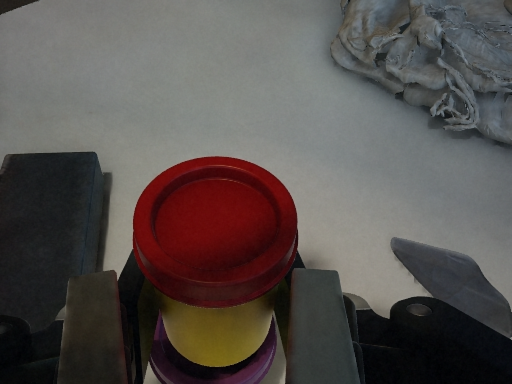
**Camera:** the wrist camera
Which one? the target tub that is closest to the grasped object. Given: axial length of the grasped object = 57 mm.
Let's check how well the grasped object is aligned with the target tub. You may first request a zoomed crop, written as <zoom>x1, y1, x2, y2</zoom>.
<zoom>10, 84, 310, 384</zoom>
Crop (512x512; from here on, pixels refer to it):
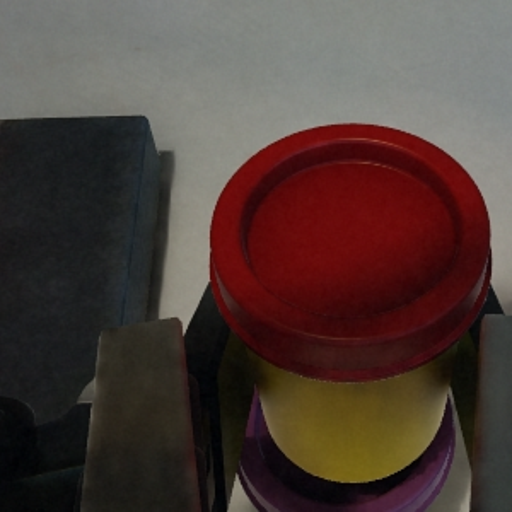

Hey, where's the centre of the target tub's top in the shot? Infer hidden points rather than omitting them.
[344, 415]

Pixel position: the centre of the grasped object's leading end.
[354, 396]

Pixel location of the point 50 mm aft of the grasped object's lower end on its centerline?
[352, 247]

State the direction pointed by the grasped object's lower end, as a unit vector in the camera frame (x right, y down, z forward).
[-0.05, 0.65, 0.76]

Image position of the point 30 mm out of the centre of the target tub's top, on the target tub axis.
[341, 341]

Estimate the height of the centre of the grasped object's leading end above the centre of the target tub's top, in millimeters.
14 mm

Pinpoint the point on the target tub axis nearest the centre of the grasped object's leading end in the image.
[343, 382]

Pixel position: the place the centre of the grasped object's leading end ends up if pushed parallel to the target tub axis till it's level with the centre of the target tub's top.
[355, 428]

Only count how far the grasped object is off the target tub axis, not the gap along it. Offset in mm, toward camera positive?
3 mm

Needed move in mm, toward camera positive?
-3 mm

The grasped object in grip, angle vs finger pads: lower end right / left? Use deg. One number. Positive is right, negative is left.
-1

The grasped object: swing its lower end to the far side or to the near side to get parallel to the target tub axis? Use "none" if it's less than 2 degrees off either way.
none
